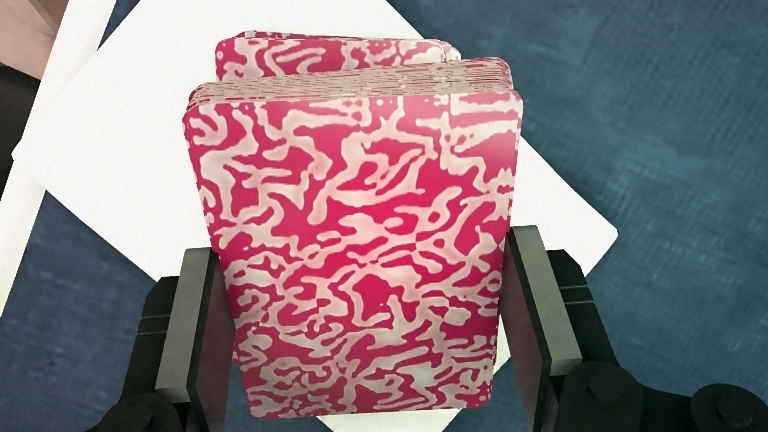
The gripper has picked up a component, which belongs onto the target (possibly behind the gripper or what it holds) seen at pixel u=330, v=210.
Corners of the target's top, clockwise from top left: (212, 37), (447, 41), (435, 364), (224, 364)
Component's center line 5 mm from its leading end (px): (367, 265)
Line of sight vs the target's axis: 14°

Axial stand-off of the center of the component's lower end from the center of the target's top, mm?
Can't tell exactly when looking along the axis: probably 26 to 47 mm. A look from the side would help.
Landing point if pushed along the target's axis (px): (363, 207)

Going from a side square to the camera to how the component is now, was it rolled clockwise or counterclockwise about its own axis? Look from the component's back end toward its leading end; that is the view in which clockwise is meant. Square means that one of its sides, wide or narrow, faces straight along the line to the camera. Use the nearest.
Counterclockwise

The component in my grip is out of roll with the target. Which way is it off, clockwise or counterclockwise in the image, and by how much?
Counterclockwise, by 6°.

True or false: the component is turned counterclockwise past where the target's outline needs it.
True

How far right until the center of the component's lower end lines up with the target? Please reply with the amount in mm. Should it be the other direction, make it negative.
-8.6

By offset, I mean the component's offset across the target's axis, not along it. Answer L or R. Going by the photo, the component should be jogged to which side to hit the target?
L

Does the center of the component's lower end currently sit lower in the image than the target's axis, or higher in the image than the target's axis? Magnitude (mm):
Higher, 0.7 mm

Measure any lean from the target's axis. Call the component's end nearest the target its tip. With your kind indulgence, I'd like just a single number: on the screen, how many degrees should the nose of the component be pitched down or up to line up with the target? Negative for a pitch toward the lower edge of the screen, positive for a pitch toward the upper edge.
-25°
